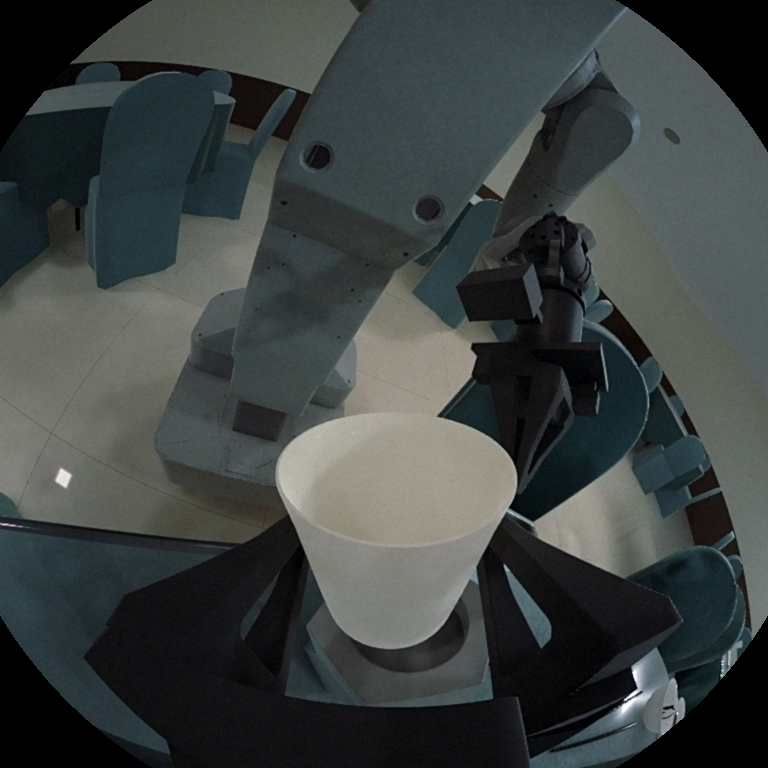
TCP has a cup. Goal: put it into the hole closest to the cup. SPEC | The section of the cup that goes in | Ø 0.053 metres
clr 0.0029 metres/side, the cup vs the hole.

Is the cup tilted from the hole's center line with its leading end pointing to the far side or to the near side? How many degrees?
near side, 0.4 degrees
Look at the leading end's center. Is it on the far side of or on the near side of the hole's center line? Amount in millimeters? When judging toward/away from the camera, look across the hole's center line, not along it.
near side, 4.0 mm
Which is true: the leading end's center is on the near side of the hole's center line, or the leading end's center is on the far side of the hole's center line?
near side
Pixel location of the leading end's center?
[389, 599]
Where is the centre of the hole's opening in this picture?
[408, 619]
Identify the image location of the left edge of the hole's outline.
[347, 612]
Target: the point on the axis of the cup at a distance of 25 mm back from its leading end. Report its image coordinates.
[391, 564]
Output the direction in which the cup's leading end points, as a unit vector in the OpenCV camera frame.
[-0.02, 0.95, 0.30]
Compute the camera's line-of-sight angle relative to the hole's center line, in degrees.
28.9 degrees
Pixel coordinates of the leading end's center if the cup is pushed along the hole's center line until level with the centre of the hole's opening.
[388, 624]
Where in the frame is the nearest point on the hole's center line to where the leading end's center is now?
[412, 593]
